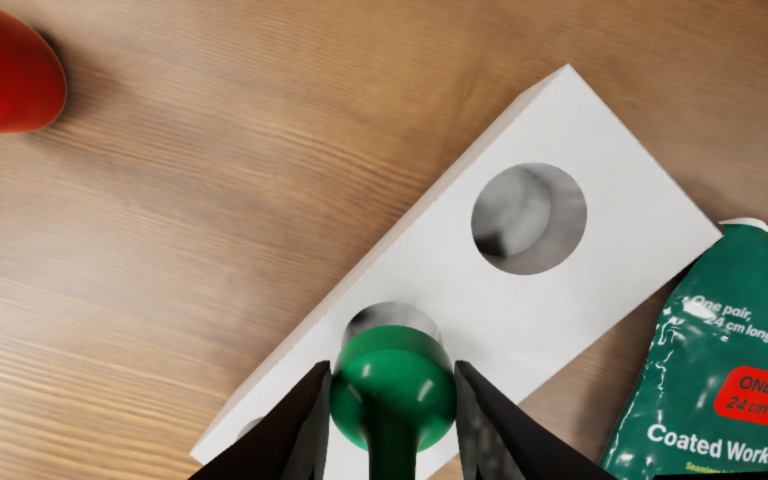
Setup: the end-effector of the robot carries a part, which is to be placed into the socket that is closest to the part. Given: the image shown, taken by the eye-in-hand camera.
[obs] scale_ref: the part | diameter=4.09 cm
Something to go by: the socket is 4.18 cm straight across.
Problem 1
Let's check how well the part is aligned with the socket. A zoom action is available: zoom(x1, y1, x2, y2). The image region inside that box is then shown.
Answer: zoom(290, 200, 570, 480)
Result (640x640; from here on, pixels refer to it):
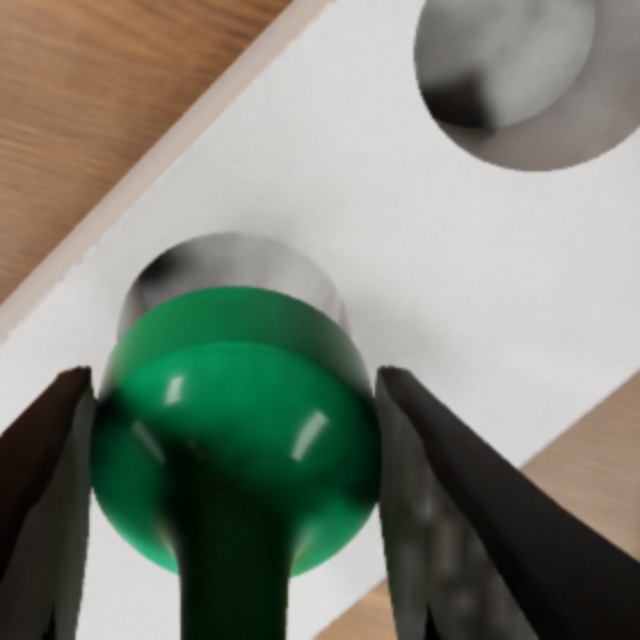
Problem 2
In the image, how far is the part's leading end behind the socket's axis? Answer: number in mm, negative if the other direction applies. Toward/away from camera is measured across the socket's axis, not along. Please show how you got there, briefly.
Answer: Leading end at [235, 402], socket at [233, 342]
Gap along the axis ≈ 19.8 mm
Pushed straight in, it lands at [236, 333]
Its miss has a component of 8.9 px toward the viewer
Scale that way ≈ 5.11 px/mm
Offset = 8.9 / 5.11 = 1.7 mm
=> -1.7
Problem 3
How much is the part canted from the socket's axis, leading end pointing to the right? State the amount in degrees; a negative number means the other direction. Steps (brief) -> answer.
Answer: Leading end at [235, 402]
30 mm back along its center line: [235, 593]
If it were straight, that would be at [232, 571]
The difference has a component of 2.9 px to the right
At about 9.0 px/mm, that's 2.9 / 9.0 = 0.3 mm
Its tail end leans asin(0.3 / 30) = 1° that way, so its leading end points to the left
=> -1
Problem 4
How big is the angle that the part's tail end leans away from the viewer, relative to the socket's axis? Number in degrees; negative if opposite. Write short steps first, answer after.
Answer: Leading end at [235, 402]
30 mm back along its center line: [235, 593]
If it were straight, that would be at [232, 571]
The difference has a component of 23.8 px away from the viewer
At about 7.56 px/mm, that's 23.8 / 7.56 = 3.1 mm
Its tail end leans asin(3.1 / 30) = 6° that way, so its leading end points toward the viewer
=> 6
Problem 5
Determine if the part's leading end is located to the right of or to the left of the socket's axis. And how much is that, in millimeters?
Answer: 0.6 mm right
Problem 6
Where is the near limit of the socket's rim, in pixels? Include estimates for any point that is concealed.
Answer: [235, 231]
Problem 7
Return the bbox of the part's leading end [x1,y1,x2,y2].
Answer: [100, 284, 371, 507]
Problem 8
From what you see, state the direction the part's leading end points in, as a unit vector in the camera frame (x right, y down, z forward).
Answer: [0.03, -0.31, 0.95]
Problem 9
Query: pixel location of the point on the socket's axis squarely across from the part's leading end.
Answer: [231, 412]
